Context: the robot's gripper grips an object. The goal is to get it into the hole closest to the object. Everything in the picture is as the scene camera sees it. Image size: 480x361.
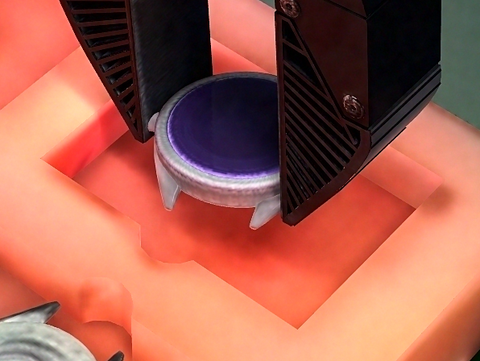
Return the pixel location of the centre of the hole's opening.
(242, 169)
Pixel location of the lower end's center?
(243, 156)
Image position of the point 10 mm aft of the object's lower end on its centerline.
(242, 125)
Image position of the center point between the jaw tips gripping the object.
(246, 155)
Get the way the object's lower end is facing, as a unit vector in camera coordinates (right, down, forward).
[0.01, 0.74, 0.68]
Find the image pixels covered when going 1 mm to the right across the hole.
4.2
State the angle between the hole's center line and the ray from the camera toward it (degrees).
43
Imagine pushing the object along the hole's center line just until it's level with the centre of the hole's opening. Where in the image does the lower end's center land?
(242, 166)
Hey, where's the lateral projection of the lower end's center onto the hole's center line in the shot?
(242, 159)
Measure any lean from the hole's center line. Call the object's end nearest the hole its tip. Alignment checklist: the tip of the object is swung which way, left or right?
right
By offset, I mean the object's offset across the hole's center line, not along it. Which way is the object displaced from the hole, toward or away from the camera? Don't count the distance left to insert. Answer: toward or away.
away
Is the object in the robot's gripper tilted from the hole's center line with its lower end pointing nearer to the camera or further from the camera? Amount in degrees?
3 degrees nearer
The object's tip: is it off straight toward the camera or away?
Toward, by 3°.
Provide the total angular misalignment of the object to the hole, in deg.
4
